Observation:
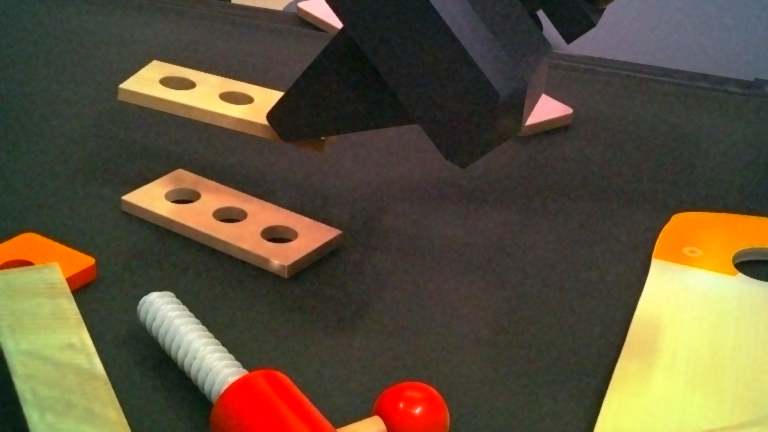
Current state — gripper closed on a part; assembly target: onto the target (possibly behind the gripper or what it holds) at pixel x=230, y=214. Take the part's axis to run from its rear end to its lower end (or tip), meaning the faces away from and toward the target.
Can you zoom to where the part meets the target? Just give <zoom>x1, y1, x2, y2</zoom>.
<zoom>40, 0, 410, 370</zoom>
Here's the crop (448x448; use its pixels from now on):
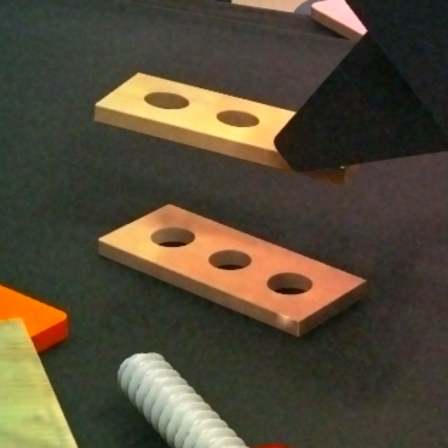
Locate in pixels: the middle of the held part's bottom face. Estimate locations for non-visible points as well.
[235, 135]
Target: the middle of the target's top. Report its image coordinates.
[230, 259]
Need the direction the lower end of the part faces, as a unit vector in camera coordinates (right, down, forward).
[-0.15, 0.89, 0.43]
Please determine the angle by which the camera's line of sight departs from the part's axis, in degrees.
68 deg
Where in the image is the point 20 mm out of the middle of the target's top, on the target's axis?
[231, 192]
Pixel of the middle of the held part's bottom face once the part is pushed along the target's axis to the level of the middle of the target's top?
[234, 236]
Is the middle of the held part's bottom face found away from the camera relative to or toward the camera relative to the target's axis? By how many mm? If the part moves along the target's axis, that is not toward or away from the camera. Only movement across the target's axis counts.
Away, 13.6 mm
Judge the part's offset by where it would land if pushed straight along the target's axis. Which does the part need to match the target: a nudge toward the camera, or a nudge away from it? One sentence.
It needs a nudge toward the camera.
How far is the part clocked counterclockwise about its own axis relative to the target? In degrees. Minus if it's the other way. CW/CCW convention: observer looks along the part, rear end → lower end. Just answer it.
19
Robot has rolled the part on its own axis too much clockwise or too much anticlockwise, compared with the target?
anticlockwise
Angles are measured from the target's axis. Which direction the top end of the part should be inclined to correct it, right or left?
It should be inclined to the left.
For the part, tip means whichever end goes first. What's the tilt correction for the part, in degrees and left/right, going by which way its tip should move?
6° right
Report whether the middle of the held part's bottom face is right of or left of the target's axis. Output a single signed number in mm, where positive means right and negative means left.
1.0
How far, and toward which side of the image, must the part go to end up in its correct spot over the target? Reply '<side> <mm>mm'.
left 1.0mm
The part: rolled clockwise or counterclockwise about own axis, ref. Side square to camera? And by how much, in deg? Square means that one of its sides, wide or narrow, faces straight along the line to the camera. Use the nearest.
Clockwise, 18 deg
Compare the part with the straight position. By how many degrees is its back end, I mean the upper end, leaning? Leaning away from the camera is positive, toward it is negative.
+2°
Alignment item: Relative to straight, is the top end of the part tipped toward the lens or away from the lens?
The top end is tipped 2° away from the lens.
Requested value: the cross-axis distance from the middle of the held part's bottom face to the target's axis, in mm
13.6 mm
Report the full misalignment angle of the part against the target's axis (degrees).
6 deg
